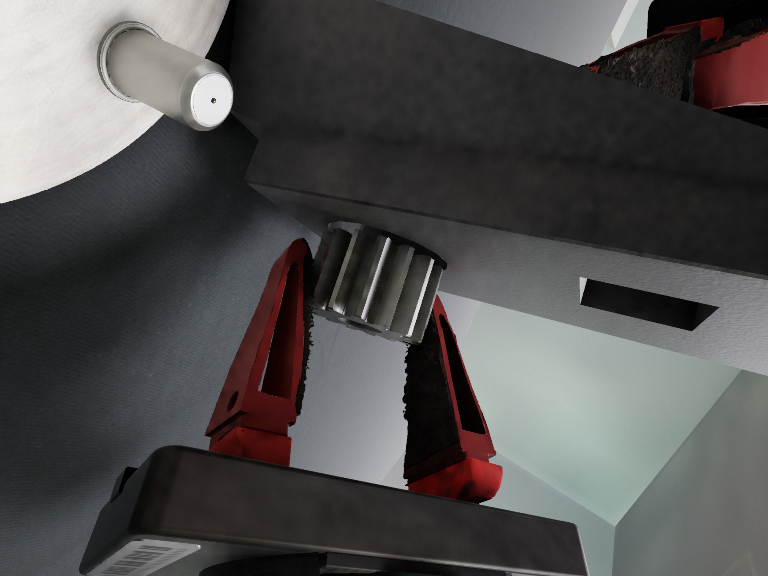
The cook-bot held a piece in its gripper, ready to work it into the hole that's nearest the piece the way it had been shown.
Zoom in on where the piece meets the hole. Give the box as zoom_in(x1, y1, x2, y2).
zoom_in(300, 150, 550, 400)
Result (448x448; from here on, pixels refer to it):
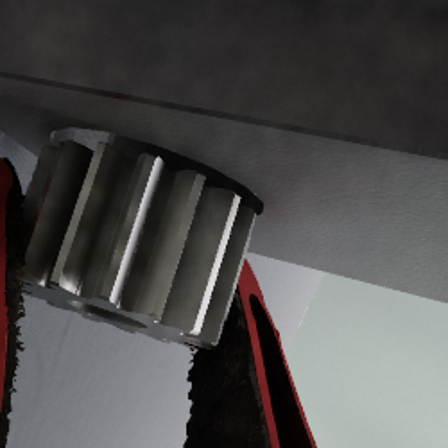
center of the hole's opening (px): (156, 176)
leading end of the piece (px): (148, 187)
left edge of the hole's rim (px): (49, 138)
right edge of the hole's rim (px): (262, 213)
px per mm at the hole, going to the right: 5.2
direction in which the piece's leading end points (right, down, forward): [0.30, -0.93, 0.19]
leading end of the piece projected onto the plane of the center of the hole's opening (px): (153, 172)
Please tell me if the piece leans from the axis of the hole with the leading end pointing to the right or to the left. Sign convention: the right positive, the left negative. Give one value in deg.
-1
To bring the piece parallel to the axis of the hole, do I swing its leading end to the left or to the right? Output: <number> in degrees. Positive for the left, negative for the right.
-1
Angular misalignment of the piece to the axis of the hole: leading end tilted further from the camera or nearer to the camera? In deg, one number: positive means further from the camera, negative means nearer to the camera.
3
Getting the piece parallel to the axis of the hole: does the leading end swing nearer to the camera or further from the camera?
nearer
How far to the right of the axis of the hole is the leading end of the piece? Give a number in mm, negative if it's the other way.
-0.6
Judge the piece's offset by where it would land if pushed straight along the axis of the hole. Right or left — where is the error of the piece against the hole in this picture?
Left
